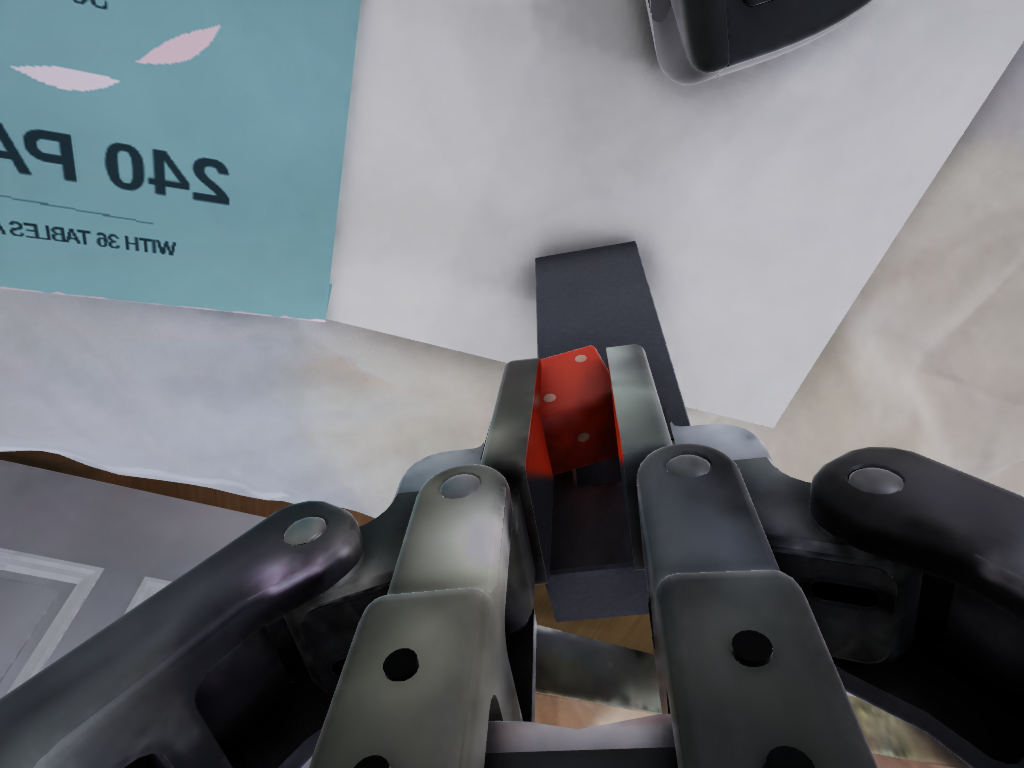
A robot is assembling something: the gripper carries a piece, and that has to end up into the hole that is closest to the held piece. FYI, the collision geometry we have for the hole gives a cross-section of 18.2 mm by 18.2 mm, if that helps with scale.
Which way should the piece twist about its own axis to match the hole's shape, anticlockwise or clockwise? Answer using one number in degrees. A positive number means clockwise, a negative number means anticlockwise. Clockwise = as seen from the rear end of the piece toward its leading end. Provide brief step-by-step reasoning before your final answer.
Across its leading end, its midline runs from (536,450) to (613,428)
Matched to the hole, that would run from (535,444) to (616,435)
So it's rolled about 13° anticlockwise
Answer: 13

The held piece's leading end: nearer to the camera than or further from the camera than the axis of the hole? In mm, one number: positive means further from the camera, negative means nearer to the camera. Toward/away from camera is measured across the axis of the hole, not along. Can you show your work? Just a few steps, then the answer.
Leading end at (575,439), hole at (615,447)
Gap along the axis ≈ 4.2 mm
Pushed straight in, it lands at (578,454)
Its miss has a component of 1.5 px nearer to the camera
Scale that way ≈ 3.56 px/mm
Offset = 1.5 / 3.56 = 0.4 mm
Answer: -0.4

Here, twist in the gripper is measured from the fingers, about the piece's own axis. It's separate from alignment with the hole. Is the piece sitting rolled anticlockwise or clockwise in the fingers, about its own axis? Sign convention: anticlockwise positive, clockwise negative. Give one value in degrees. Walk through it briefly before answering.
Across its leading end, its midline runs from (536,450) to (613,428)
Square in the fingers, that would run from (535,443) to (616,435)
So it's rolled about 15° anticlockwise
Answer: 15

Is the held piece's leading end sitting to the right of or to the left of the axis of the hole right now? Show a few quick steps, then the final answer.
Leading end at (575,439), hole at (615,447)
Gap along the axis ≈ 4.2 mm
Pushed straight in, it lands at (578,454)
Its miss has a component of 38.2 px to the left
Scale that way ≈ 4.98 px/mm
Offset = 38.2 / 4.98 = 7.7 mm
Answer: Left

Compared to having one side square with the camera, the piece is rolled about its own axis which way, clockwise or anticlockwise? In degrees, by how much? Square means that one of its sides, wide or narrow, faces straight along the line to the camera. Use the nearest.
Anticlockwise, 11°
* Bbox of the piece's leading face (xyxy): [527, 404, 628, 479]
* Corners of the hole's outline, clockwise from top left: (568,422), (654,411), (669,475), (573,486)
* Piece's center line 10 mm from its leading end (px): (569,402)
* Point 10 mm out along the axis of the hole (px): (610,410)
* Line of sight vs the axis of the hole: 45°
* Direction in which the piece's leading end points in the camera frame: [0.17, 0.76, 0.63]
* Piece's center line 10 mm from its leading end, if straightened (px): (568,402)
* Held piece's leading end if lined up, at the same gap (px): (613,432)
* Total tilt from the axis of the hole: 1°
